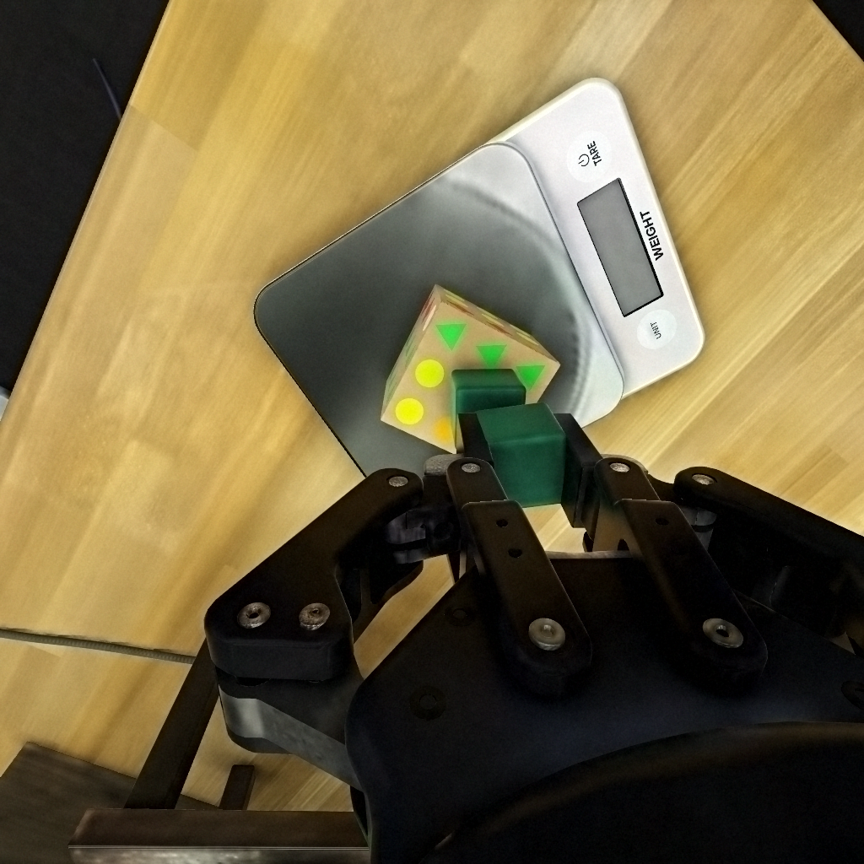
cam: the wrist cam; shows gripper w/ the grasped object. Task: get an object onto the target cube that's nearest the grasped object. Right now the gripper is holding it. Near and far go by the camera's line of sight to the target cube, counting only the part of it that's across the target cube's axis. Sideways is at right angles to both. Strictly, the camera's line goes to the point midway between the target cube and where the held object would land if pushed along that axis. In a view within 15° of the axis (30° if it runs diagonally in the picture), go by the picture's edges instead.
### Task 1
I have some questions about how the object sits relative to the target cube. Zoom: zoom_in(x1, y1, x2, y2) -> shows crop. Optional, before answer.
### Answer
zoom_in(440, 350, 610, 520)
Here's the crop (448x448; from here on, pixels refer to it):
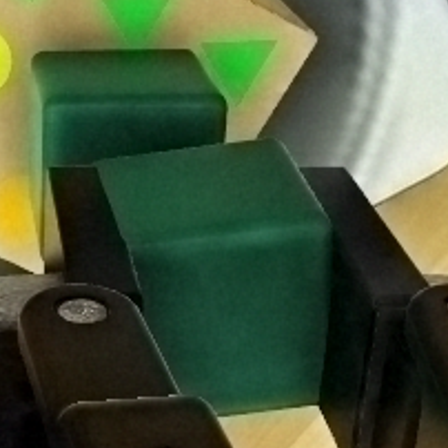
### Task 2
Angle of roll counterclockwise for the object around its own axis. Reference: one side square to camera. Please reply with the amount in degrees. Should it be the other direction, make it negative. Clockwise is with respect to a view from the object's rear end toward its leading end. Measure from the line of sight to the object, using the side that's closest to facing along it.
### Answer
-15
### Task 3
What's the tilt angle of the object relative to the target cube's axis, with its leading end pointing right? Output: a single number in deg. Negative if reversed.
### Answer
1
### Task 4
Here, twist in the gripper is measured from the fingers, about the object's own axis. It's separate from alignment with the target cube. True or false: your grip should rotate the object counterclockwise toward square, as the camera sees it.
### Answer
False
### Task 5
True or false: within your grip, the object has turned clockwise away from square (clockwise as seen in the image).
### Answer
False
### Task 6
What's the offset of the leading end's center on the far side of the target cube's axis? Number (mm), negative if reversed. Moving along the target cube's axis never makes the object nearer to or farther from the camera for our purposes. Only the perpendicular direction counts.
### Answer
4.5
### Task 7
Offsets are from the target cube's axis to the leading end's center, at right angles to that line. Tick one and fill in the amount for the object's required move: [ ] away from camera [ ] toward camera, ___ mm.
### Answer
Toward camera, 4.5 mm
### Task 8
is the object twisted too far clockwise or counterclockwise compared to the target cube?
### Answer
counterclockwise
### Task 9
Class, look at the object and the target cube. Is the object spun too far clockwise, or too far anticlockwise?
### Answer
anticlockwise
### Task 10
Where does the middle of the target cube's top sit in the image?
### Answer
x=133, y=186
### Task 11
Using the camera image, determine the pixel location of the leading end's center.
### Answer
x=188, y=232
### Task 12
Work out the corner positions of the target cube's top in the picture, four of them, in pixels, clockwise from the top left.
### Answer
x=45, y=101, x=229, y=99, x=216, y=267, x=42, y=270
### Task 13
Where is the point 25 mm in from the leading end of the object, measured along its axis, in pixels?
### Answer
x=225, y=328
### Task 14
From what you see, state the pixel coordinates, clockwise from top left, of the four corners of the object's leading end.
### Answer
x=84, y=157, x=281, y=131, x=287, y=302, x=102, y=326
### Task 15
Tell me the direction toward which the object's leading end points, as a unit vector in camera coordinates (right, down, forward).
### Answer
[-0.02, -0.43, 0.90]
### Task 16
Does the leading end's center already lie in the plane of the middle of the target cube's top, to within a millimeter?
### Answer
no
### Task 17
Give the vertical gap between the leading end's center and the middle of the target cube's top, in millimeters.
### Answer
10.5 mm
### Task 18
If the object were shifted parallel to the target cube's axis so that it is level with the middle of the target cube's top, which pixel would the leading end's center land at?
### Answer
x=175, y=201
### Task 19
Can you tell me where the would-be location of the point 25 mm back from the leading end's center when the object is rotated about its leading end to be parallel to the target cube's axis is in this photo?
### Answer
x=228, y=321
